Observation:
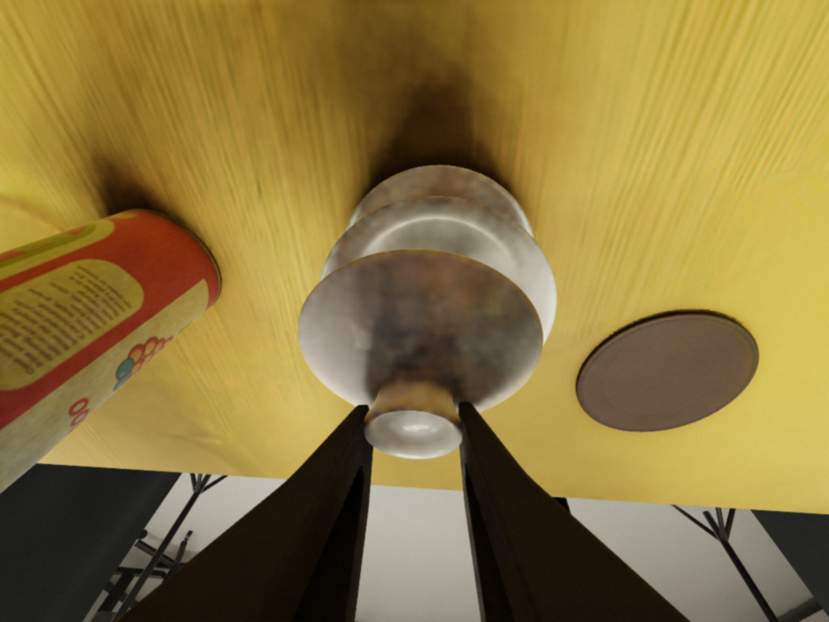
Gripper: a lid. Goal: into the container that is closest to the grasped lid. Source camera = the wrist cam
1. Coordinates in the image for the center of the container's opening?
[434, 316]
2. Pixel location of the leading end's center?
[418, 350]
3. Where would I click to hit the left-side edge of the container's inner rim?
[326, 307]
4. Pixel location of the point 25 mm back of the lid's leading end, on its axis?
[413, 423]
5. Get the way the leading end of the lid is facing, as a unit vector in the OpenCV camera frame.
[0.06, -0.66, 0.75]
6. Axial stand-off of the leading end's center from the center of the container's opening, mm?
22.3 mm
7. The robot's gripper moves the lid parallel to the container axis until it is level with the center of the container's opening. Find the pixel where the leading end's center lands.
[422, 312]
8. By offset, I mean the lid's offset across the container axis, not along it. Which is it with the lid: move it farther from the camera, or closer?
Move it farther from the camera, 1.6 mm.
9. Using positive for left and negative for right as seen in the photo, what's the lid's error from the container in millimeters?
+4.5 mm
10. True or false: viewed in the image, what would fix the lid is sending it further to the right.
True
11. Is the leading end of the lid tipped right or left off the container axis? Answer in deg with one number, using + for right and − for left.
-2
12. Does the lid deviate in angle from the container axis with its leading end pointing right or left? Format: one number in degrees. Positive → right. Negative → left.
-2
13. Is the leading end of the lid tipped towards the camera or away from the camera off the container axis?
towards
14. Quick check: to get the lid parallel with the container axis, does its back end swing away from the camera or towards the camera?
towards
